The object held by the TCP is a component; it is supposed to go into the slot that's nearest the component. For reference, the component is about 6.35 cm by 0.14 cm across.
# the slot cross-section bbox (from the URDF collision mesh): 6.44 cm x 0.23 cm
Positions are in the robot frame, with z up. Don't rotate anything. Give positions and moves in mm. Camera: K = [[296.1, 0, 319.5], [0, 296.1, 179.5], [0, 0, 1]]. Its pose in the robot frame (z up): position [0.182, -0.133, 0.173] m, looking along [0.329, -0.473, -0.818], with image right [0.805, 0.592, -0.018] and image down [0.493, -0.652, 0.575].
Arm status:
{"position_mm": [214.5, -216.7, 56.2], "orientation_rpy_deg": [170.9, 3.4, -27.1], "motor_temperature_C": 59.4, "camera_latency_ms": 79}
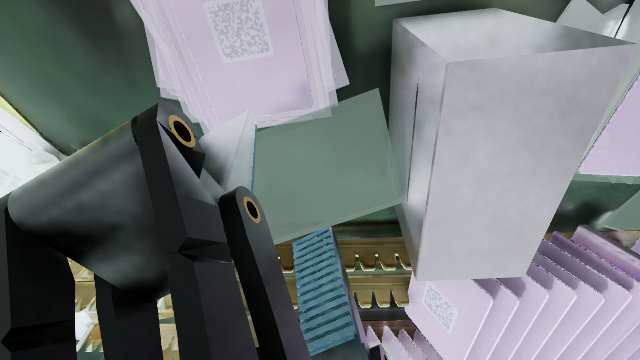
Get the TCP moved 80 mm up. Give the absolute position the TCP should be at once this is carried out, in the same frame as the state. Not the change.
[214.5, -216.7, 136.2]
